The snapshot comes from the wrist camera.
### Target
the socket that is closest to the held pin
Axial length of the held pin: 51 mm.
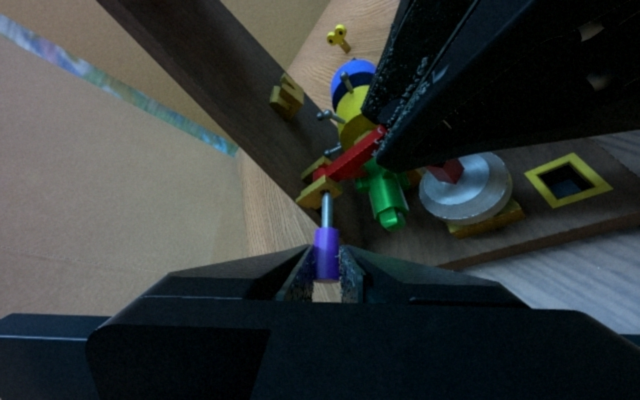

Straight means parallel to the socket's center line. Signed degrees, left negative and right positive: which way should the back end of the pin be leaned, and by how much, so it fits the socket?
+4°

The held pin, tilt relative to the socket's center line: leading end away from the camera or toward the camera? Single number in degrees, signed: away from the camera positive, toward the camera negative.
-6

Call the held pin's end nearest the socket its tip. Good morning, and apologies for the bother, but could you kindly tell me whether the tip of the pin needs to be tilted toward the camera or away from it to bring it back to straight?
Away

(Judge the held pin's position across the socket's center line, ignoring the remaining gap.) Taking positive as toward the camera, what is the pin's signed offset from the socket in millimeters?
+2.2 mm

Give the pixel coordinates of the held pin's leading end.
[327, 193]

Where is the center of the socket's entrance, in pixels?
[325, 193]

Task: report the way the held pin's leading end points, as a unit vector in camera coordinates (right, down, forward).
[0.03, -0.86, 0.51]

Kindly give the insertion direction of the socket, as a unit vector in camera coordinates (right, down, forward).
[-0.04, -0.80, 0.59]

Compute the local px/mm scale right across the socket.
1.6

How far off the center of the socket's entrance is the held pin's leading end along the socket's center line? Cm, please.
0.18 cm

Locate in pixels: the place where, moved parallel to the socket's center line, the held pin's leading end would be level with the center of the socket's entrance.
[327, 191]
